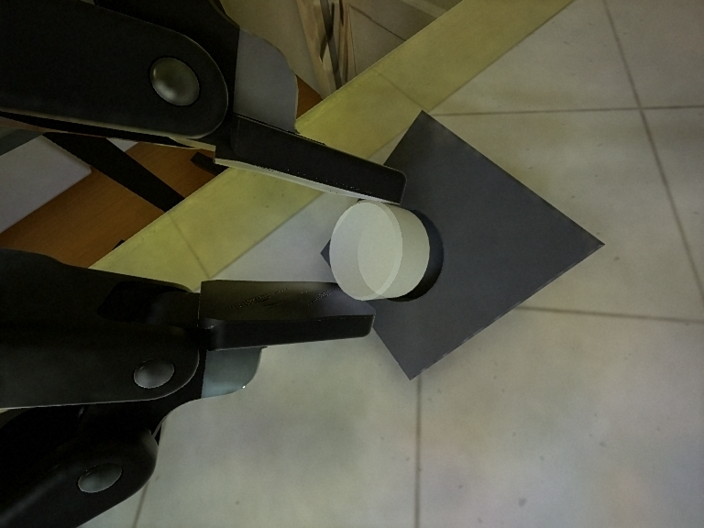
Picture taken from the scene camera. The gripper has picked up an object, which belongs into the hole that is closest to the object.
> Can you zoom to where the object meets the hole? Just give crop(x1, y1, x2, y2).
crop(330, 190, 500, 360)
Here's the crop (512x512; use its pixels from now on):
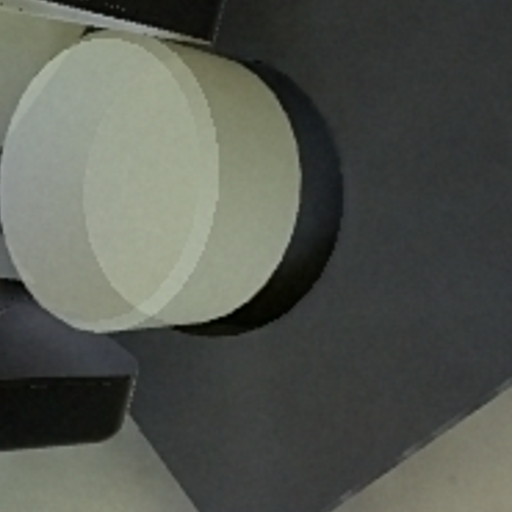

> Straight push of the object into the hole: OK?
Not yet. Swing the object's rear end 4° down in the image and 9° closer to the camera, pivoting on its leading end. Then slide it straight in.
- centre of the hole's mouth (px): [199, 195]
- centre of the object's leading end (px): [178, 188]
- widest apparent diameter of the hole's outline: 286 px
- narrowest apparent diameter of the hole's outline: 256 px
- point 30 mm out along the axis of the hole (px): [5, 200]
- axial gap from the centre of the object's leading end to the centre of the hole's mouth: 5.0 mm
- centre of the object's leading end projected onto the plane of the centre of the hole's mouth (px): [201, 188]
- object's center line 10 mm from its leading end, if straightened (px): [122, 189]
